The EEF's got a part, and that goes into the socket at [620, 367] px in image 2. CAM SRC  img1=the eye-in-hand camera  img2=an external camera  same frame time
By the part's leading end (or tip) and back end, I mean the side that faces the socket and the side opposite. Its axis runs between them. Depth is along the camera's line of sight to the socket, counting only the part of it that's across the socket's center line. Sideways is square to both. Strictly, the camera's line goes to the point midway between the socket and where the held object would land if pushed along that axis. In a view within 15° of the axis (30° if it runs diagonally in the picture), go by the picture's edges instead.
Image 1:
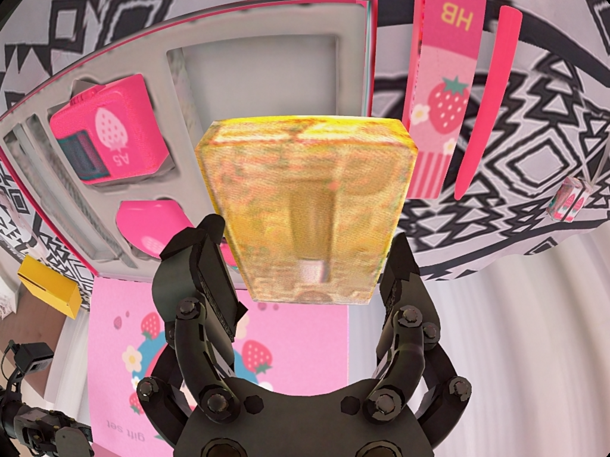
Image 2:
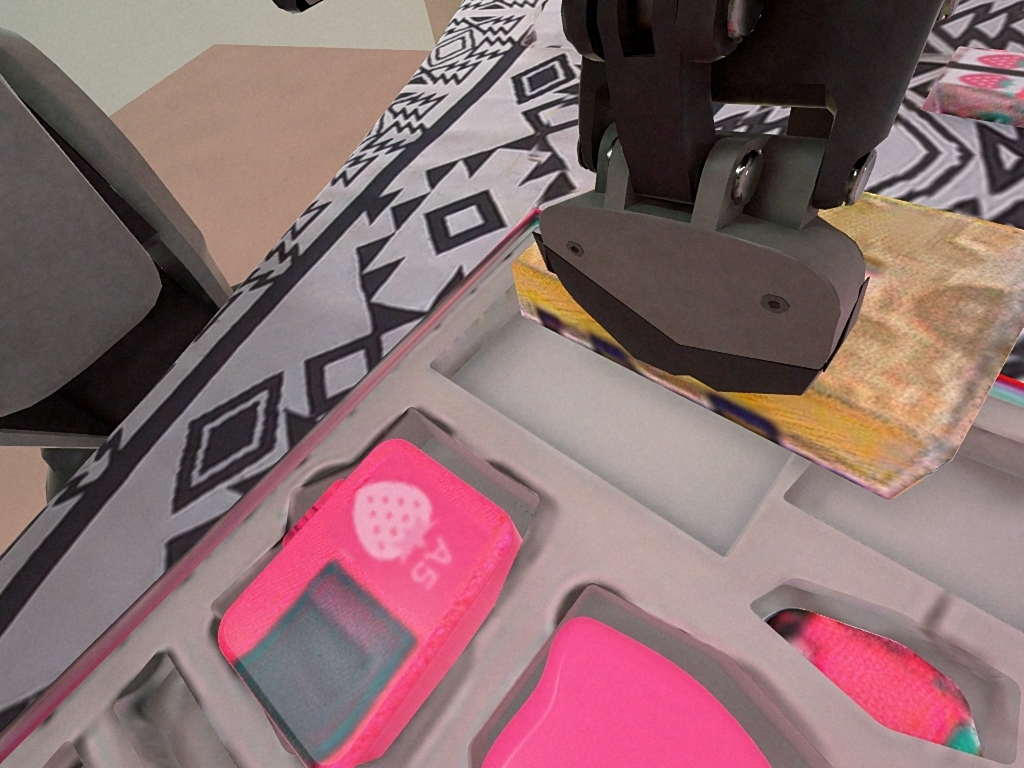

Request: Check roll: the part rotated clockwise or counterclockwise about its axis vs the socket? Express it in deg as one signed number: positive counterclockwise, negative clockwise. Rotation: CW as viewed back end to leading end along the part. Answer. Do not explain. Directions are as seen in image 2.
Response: 0
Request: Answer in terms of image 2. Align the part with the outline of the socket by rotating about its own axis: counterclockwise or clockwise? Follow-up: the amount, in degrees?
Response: 0°
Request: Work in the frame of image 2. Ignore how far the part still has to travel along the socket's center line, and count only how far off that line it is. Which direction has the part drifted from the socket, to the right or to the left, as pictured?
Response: It has drifted to the right.
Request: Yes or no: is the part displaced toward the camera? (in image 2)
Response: No
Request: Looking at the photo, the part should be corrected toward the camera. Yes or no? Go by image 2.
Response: Yes
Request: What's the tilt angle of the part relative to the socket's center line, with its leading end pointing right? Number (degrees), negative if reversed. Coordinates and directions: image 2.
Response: 0
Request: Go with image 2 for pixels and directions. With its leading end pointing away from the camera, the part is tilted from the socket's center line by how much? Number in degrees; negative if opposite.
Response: -1
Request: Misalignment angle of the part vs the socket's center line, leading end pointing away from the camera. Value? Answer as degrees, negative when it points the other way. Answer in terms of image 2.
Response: -1
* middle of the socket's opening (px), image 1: [263, 153]
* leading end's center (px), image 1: [309, 219]
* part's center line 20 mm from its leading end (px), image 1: [309, 249]
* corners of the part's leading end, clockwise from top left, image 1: [212, 121], [401, 116], [365, 276], [257, 277]
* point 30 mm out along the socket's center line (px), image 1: [254, 188]
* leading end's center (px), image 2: [739, 309]
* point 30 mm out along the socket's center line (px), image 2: [624, 315]
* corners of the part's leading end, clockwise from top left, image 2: [637, 192], [1001, 302], [917, 515], [520, 314]
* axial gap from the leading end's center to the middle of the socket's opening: 24.6 mm
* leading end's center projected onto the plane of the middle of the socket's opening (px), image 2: [722, 354]
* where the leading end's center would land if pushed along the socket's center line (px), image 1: [310, 190]
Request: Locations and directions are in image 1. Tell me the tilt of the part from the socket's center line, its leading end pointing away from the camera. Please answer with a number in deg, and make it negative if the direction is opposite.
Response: +1
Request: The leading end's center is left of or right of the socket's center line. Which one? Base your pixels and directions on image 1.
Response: right
